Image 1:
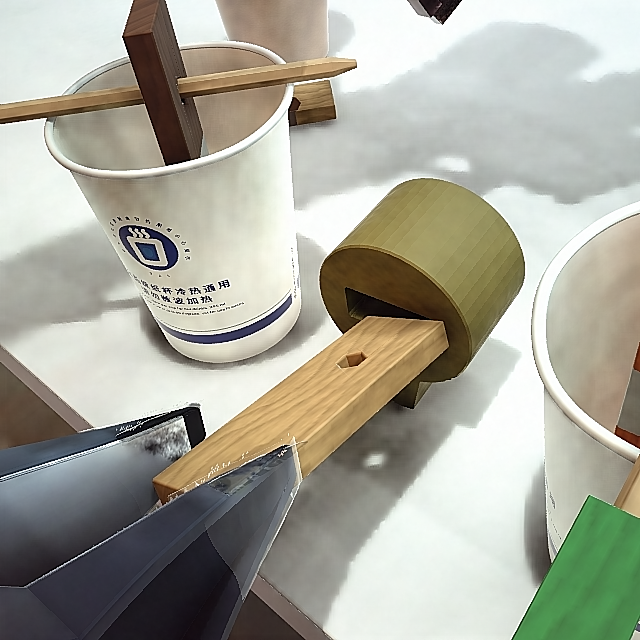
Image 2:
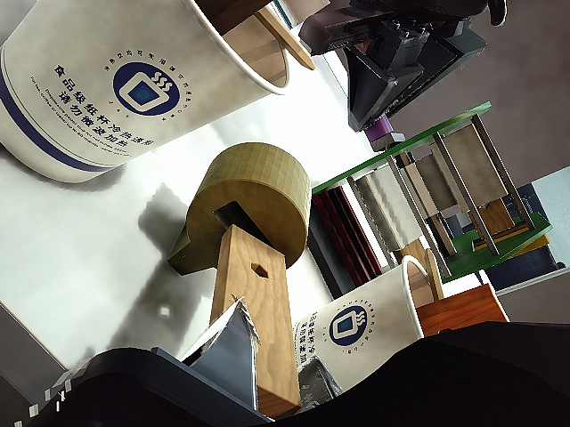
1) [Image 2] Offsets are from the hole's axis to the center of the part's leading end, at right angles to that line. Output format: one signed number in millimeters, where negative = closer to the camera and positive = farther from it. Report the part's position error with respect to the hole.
4.4
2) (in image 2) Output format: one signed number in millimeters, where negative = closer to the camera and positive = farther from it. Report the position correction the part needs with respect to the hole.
-4.4
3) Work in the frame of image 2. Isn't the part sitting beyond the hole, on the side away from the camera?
Yes
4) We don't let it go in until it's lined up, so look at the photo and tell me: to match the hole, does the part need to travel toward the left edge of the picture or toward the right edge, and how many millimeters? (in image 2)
Toward the left edge, 4.4 mm
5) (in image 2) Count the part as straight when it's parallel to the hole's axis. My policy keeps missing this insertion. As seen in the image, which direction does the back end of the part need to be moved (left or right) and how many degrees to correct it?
Left, 6 degrees
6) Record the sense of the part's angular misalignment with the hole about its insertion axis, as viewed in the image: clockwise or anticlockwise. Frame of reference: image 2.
anticlockwise
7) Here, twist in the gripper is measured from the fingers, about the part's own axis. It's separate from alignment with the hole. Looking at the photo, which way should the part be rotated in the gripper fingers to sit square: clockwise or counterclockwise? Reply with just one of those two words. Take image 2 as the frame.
clockwise
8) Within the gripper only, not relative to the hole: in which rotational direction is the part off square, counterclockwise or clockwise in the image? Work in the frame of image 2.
Counterclockwise
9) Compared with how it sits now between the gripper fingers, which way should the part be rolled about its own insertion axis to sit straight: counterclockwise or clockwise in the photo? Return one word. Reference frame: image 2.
clockwise
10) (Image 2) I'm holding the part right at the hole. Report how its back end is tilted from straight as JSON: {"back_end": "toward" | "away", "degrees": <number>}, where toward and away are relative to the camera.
{"back_end": "toward", "degrees": 12}
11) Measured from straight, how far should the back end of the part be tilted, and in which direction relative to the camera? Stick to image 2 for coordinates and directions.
12°, away from the camera
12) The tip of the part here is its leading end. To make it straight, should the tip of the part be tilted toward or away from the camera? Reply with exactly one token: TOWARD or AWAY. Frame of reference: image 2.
TOWARD
